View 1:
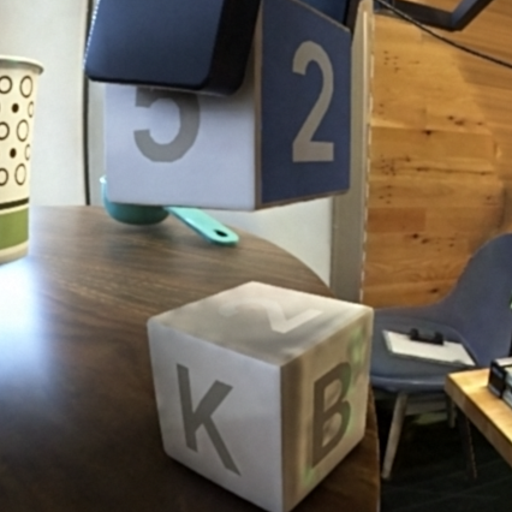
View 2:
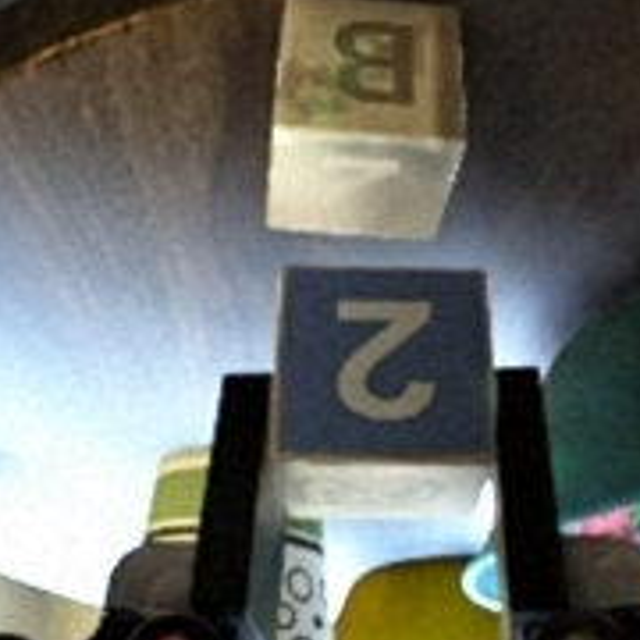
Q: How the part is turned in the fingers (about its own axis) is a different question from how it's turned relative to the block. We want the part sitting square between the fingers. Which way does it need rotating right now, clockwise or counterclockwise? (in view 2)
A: It needs rotating counterclockwise, by 7°.
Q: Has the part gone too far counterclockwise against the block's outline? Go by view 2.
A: Yes
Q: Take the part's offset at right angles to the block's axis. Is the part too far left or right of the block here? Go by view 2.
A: right
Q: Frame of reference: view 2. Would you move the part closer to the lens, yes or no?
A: Yes
